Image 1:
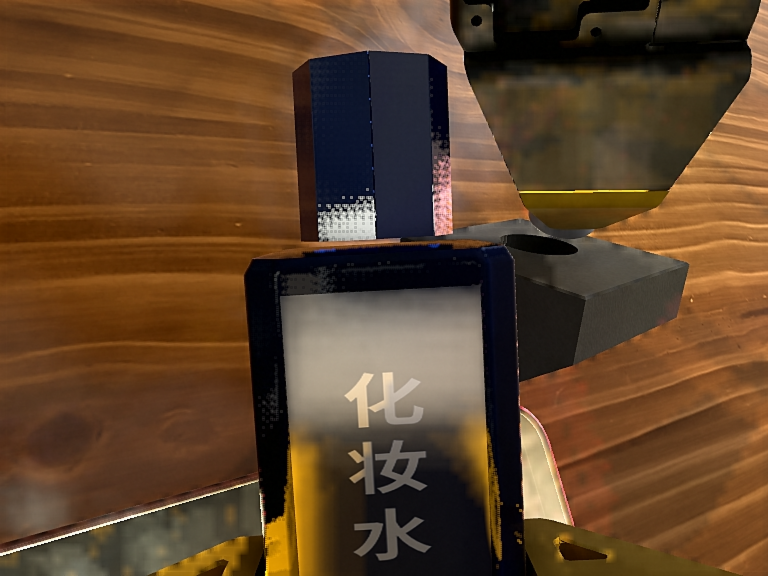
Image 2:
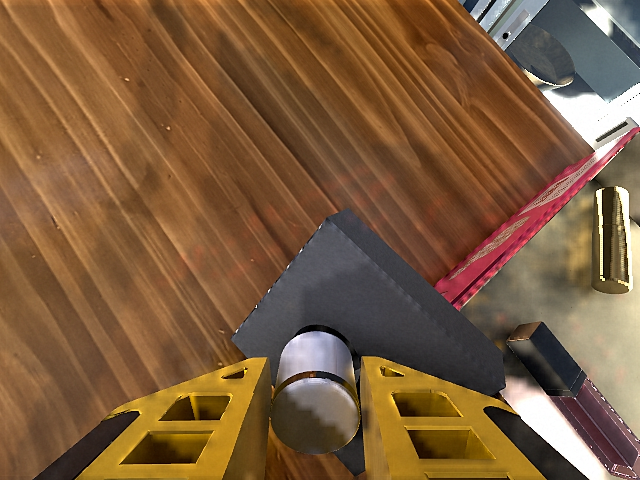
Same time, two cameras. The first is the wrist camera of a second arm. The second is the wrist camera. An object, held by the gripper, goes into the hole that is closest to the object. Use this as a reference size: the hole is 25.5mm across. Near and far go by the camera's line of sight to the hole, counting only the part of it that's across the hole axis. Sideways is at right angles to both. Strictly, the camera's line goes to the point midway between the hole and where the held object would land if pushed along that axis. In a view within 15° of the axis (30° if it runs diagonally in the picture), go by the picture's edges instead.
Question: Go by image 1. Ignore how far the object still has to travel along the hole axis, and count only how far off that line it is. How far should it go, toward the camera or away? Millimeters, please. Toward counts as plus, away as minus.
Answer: -1 mm

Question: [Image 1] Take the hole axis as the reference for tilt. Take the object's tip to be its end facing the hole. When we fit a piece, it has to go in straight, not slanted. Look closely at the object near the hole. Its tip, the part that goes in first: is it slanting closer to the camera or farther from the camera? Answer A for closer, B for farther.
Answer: B

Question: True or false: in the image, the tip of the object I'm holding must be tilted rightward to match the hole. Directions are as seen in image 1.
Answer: True

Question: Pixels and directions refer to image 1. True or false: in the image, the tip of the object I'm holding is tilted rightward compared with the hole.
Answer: False

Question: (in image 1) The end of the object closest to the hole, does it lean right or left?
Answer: It leans left.

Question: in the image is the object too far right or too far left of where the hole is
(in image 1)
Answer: too far right
